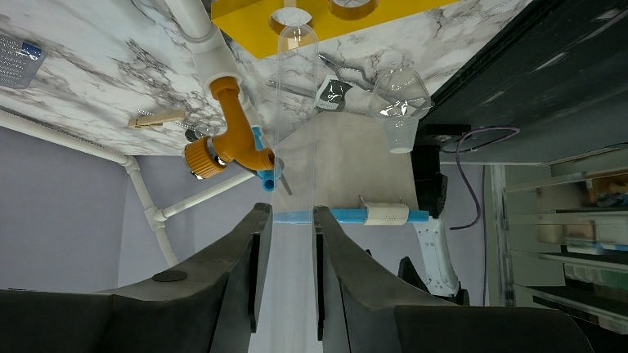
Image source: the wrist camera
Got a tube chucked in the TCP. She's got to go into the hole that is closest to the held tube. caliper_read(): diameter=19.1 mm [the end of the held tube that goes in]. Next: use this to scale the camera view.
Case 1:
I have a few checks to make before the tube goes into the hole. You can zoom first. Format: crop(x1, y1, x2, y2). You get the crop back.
crop(170, 0, 380, 210)
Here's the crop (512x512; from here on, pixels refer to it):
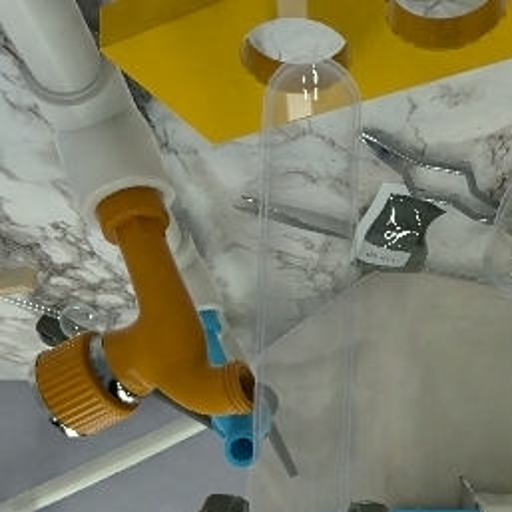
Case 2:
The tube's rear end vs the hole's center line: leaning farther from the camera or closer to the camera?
Farther
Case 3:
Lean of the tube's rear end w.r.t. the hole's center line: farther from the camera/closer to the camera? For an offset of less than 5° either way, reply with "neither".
Farther
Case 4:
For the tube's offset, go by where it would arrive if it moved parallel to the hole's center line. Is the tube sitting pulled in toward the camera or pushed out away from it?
Pulled in toward the camera, 5 mm.
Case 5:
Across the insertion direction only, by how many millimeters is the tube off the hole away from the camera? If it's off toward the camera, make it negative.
-5 mm
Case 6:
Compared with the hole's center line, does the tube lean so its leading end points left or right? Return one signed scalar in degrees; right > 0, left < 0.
1
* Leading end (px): (314, 59)
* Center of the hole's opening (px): (296, 58)
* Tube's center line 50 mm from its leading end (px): (305, 315)
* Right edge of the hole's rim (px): (350, 61)
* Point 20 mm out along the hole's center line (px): (295, 149)
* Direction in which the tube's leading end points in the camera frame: [0.04, -1.00, -0.07]
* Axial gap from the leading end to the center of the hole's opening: 3 mm
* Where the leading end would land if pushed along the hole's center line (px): (314, 43)
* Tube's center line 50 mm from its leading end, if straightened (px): (312, 303)
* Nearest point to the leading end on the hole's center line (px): (296, 74)
